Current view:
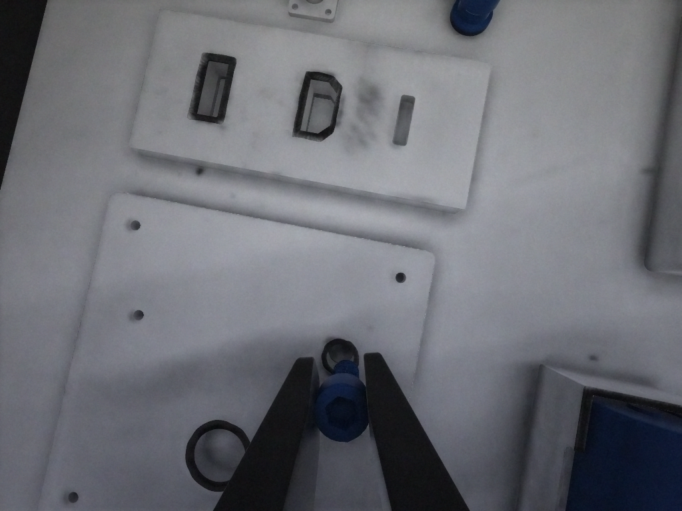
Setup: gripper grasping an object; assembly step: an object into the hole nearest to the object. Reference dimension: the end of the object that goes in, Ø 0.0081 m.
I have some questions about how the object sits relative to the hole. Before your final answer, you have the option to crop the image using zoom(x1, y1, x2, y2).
zoom(290, 320, 410, 440)
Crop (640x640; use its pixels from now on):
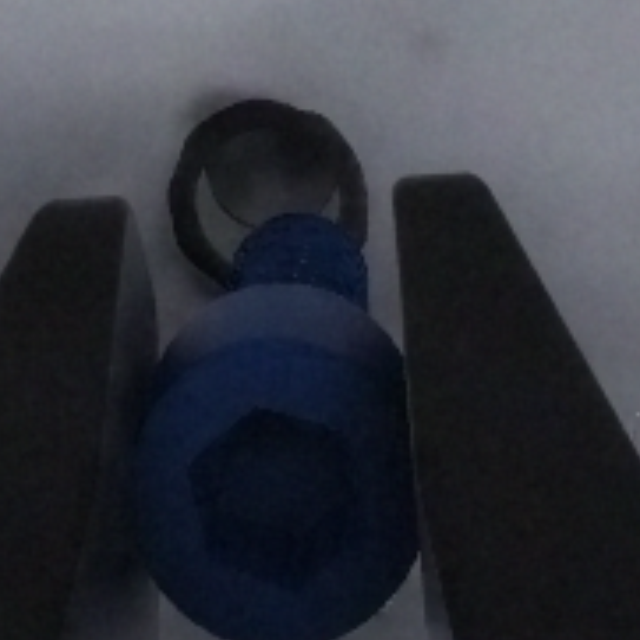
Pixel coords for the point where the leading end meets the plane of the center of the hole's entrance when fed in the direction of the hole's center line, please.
(299, 267)
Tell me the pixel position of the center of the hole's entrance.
(267, 203)
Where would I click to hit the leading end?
(298, 281)
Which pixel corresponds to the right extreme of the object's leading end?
(368, 288)
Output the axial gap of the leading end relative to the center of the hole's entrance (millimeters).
2.5
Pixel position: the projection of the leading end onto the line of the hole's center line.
(265, 215)
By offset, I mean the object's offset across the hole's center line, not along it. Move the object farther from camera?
No
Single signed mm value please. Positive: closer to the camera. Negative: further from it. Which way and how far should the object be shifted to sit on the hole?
3.6
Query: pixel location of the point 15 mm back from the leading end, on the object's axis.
(288, 378)
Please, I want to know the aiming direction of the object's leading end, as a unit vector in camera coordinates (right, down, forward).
[0.05, 0.06, 1.00]
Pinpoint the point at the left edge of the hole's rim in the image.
(194, 195)
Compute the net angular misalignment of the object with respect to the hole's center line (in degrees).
1
